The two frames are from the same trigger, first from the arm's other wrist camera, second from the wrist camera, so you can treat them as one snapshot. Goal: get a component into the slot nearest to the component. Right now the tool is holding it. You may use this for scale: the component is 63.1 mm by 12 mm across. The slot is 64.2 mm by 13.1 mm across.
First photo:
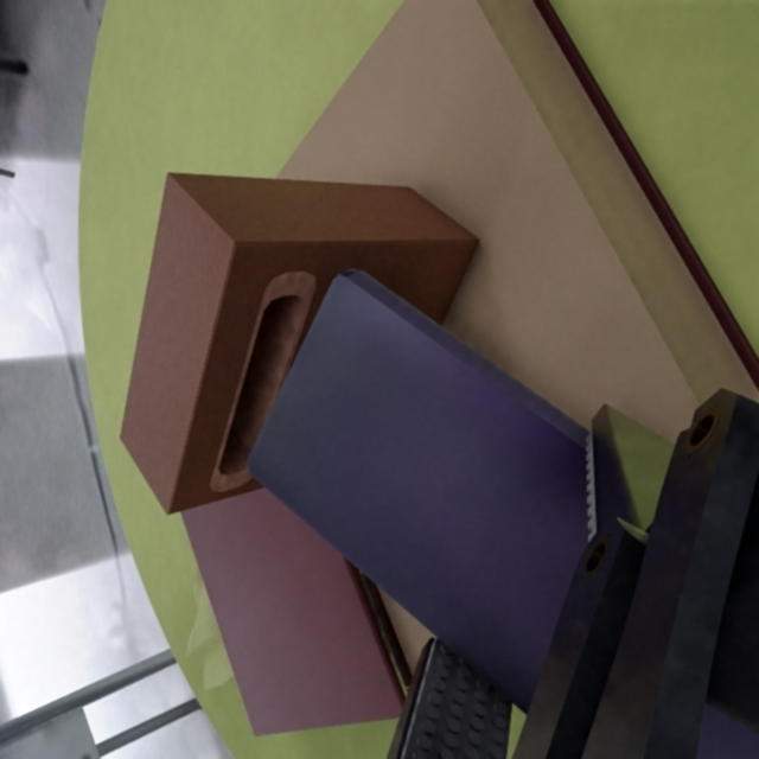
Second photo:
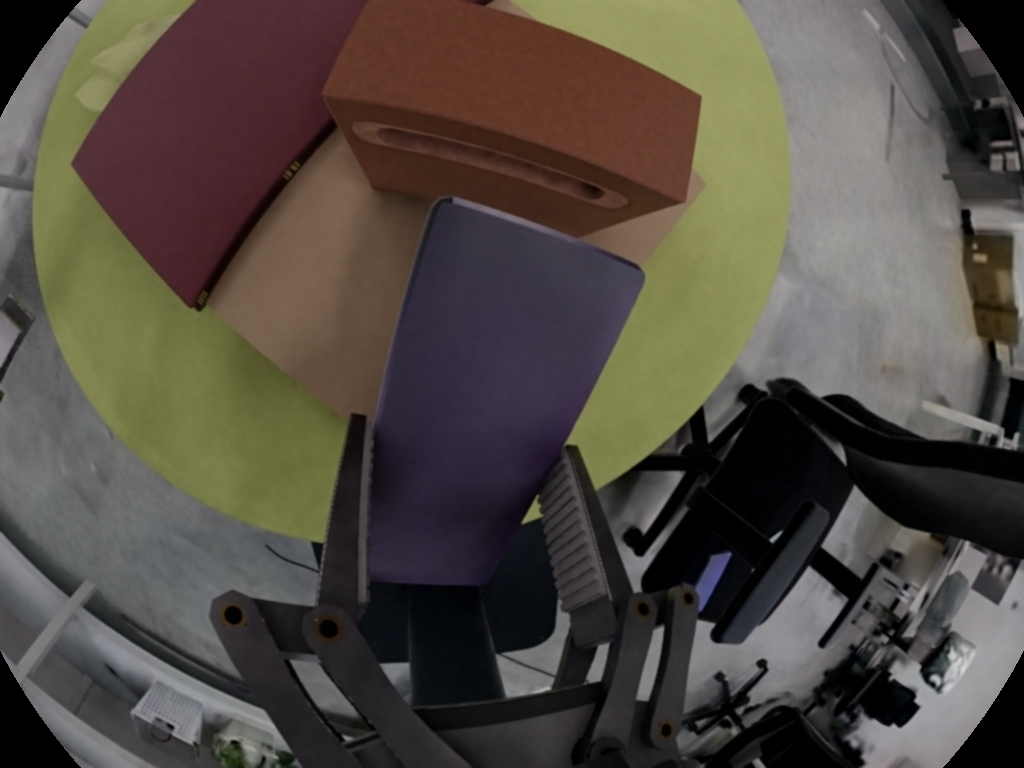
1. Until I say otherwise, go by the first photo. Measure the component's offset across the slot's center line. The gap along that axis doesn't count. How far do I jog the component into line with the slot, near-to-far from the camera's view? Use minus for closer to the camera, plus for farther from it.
+17 mm
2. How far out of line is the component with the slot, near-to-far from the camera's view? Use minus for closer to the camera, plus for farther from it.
-17 mm
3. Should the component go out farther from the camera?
Yes
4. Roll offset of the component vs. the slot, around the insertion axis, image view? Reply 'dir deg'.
cw 8
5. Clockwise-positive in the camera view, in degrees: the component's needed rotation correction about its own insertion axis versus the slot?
-8°
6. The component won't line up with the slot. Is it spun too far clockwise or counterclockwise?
It's spun 8° too far clockwise.
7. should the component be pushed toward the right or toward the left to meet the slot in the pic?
toward the left
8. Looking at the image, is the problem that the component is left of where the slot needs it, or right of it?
It's right of it.
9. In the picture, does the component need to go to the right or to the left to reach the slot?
It needs to go to the left.
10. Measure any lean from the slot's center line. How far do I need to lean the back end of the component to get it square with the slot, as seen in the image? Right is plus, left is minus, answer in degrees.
-10°
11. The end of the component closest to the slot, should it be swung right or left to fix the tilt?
It should be swung right.
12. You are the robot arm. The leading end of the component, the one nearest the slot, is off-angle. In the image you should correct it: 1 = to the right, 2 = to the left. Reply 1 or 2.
1
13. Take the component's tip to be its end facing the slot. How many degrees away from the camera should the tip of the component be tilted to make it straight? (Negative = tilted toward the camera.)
14°
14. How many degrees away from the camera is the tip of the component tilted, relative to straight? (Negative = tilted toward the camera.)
-14°
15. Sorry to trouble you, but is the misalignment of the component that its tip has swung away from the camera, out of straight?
No
